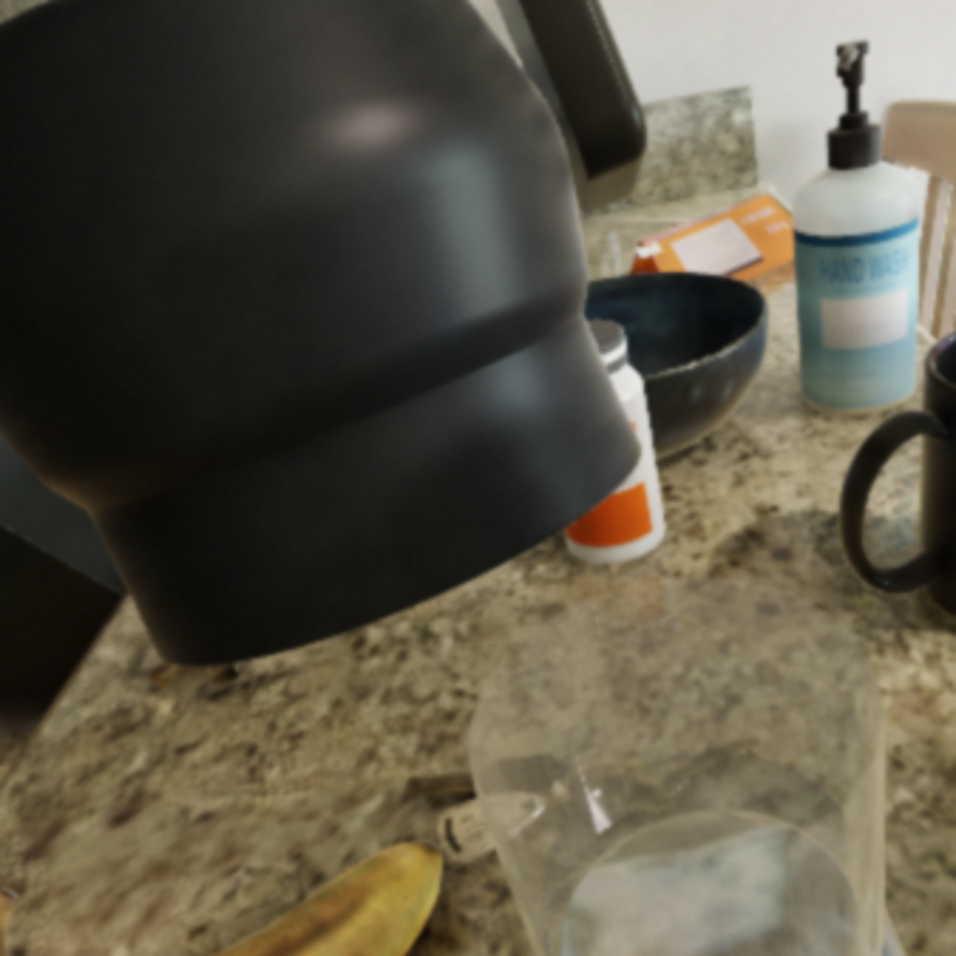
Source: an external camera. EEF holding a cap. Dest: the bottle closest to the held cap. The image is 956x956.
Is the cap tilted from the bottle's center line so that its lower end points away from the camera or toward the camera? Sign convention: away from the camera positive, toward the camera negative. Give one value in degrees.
-15
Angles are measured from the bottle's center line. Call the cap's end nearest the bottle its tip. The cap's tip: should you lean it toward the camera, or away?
away
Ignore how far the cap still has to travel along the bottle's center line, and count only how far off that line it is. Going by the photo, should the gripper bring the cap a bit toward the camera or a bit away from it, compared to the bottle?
A bit toward the camera, 6.9 mm.
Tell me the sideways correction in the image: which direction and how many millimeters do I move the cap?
Right, 21.1 mm
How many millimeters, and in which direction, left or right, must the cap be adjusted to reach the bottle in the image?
21.1 mm, right
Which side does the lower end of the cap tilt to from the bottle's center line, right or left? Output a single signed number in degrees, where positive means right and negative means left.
+8
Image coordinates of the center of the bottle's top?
(669, 694)
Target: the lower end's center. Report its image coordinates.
(409, 534)
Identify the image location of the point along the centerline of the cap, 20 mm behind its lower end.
(315, 332)
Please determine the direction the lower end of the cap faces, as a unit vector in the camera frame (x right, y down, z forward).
[0.33, 0.88, 0.33]
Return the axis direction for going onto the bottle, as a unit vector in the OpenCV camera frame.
[0.15, 0.82, 0.56]
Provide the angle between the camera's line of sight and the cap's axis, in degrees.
78
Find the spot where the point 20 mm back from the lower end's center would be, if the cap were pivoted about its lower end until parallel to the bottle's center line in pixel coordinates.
(339, 334)
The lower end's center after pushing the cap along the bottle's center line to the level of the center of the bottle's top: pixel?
(468, 706)
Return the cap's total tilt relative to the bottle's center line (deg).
17
